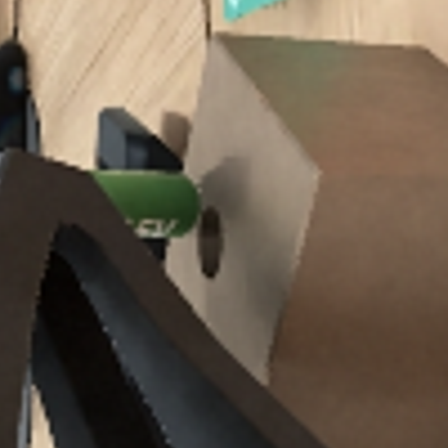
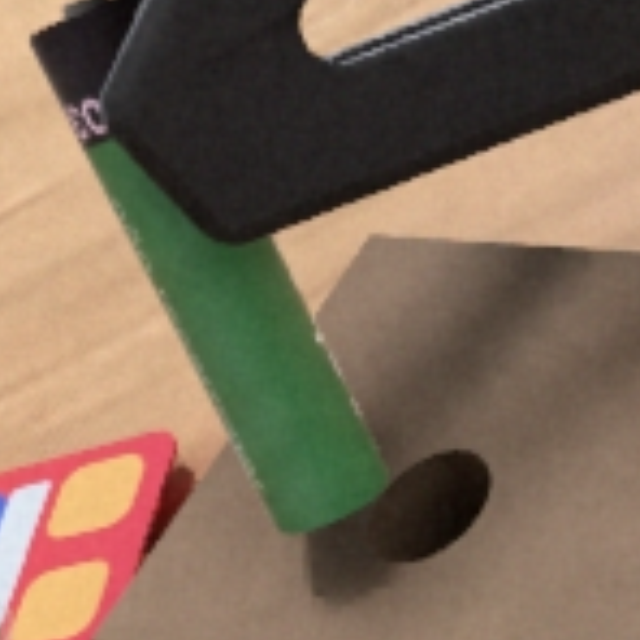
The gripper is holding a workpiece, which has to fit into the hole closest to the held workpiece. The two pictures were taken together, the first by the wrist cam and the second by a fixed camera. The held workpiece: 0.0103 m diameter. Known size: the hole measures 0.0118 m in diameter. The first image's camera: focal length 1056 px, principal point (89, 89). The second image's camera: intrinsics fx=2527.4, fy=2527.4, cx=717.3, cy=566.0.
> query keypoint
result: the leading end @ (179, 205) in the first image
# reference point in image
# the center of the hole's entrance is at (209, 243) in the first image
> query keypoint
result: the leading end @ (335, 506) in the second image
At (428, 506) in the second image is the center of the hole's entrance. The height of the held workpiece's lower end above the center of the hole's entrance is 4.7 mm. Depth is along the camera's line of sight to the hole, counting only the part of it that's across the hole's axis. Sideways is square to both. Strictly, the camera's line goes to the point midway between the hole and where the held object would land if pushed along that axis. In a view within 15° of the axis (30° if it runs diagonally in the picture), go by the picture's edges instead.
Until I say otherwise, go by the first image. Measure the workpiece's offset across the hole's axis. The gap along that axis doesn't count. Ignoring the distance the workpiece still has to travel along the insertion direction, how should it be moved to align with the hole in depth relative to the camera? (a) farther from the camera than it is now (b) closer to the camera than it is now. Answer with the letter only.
b
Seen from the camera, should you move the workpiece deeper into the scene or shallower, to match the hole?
Shallower
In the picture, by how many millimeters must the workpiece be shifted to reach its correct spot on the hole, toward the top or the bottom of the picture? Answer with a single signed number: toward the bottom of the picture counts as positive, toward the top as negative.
+6 mm
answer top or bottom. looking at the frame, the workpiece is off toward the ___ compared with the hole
top
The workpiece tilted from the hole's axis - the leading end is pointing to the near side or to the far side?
Far side
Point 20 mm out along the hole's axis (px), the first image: (88, 240)
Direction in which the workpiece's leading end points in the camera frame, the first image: [0.78, 0.09, 0.62]
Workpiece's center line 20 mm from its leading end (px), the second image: (225, 285)
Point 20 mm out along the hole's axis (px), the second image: (293, 347)
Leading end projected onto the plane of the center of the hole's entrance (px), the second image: (366, 541)
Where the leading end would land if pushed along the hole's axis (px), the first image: (207, 206)
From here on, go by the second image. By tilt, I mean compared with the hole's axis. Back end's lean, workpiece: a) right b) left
a
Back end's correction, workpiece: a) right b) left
b
